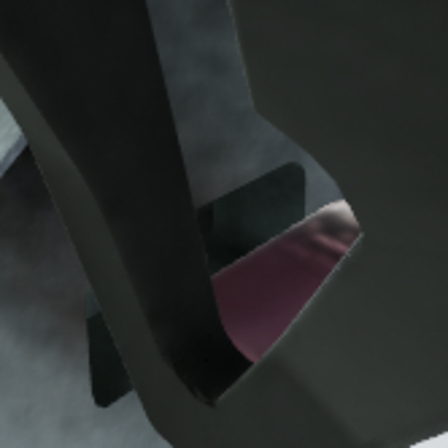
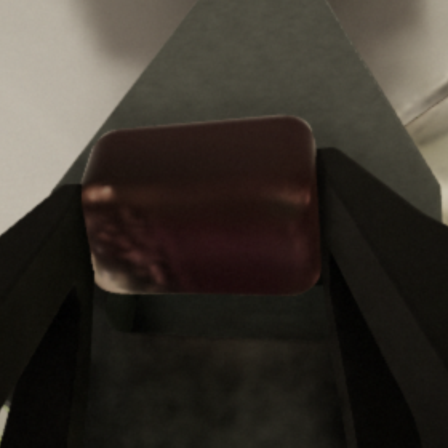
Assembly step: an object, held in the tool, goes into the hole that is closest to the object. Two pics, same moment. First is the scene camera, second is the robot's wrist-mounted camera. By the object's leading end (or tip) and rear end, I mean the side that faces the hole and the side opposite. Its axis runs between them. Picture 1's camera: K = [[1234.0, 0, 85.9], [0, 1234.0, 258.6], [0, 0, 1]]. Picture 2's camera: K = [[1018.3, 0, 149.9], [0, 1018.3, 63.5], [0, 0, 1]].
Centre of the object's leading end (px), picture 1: (242, 296)
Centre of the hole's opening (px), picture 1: (205, 274)
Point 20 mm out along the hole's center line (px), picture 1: (376, 341)
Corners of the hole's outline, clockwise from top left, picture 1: (83, 267), (307, 146), (302, 279), (92, 416)
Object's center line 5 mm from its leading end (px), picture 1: (283, 318)
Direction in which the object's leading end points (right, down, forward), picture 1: [-0.73, -0.43, 0.53]
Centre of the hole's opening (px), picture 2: (222, 287)
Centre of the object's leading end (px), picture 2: (210, 263)
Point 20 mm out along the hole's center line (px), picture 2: (193, 208)
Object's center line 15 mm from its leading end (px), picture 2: (188, 188)
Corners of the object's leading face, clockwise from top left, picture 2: (118, 228), (321, 223), (315, 302), (96, 303)
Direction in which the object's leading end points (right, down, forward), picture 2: [0.23, 0.78, 0.58]
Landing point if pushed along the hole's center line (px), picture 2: (215, 276)
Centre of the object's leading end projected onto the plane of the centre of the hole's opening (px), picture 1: (213, 284)
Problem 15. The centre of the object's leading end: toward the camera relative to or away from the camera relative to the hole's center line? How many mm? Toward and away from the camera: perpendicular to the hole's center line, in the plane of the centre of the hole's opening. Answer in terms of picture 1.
2.1 mm away
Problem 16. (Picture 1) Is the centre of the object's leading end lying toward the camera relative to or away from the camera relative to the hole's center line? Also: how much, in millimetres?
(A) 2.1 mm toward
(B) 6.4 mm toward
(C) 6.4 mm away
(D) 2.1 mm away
D
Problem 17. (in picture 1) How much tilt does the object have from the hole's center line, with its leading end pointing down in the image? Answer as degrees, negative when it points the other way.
-7
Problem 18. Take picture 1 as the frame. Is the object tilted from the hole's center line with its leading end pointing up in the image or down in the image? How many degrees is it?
7 degrees up
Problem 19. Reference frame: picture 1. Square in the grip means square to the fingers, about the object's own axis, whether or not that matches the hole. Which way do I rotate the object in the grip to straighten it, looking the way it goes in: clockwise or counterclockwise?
counterclockwise
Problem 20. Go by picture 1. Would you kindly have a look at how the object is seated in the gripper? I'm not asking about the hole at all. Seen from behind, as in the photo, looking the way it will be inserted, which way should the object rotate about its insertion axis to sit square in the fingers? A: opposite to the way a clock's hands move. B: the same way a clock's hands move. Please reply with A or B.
A
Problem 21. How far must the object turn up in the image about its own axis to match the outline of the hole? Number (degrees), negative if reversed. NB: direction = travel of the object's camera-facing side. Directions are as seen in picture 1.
0
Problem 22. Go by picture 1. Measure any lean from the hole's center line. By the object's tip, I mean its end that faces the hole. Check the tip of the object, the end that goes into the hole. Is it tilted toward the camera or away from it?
Toward the camera
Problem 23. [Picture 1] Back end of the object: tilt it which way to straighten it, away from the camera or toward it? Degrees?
Toward the camera, 7°
